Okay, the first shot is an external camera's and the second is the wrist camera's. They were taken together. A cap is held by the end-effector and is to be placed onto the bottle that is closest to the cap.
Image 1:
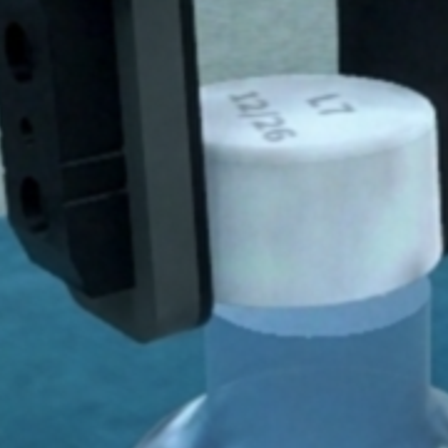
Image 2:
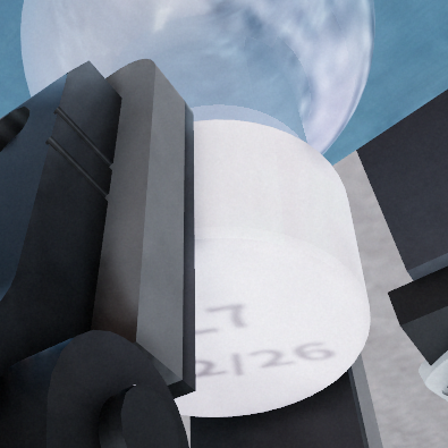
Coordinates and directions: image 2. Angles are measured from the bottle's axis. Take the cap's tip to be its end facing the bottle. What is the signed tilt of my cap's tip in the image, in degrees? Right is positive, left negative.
3°

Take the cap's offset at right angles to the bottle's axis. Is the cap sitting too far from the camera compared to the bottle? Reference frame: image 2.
Yes

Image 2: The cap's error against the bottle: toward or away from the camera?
Away
